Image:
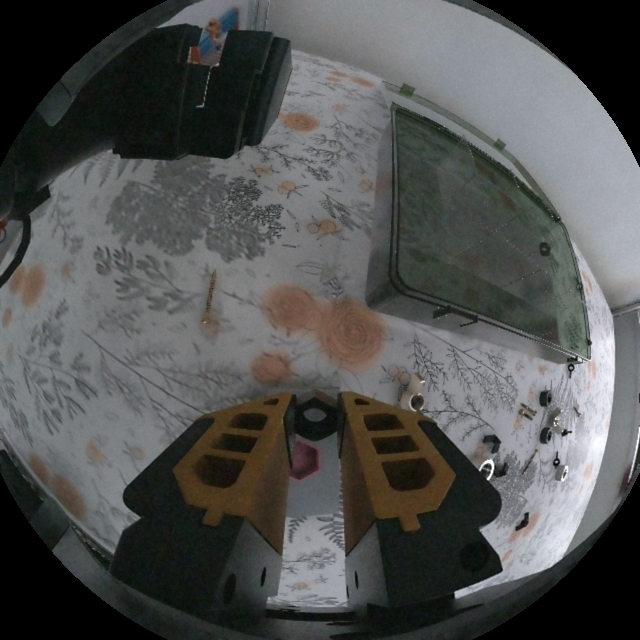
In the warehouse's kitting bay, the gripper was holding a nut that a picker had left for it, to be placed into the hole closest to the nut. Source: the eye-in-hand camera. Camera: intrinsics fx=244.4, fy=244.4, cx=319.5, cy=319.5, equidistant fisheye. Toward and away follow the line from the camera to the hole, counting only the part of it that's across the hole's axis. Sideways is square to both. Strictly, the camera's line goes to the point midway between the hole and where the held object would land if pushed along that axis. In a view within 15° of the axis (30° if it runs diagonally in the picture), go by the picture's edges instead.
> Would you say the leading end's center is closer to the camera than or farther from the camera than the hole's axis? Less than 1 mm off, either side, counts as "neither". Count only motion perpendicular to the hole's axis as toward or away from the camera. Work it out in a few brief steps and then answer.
Leading end at (315, 409), hole at (299, 461)
Gap along the axis ≈ 33.4 mm
Pushed straight in, it lands at (303, 401)
Its miss has a component of 50.6 px closer to the camera
Scale that way ≈ 1.72 px/mm
Offset = 50.6 / 1.72 = 29.4 mm
=> Closer

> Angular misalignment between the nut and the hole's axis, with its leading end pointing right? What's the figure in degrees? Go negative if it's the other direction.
18

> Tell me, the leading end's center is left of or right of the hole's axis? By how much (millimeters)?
Right, 19.2 mm
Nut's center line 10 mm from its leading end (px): (314, 420)
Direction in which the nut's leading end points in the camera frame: [0.01, -0.08, 1.00]
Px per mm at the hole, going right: 1.8
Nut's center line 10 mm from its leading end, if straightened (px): (320, 413)
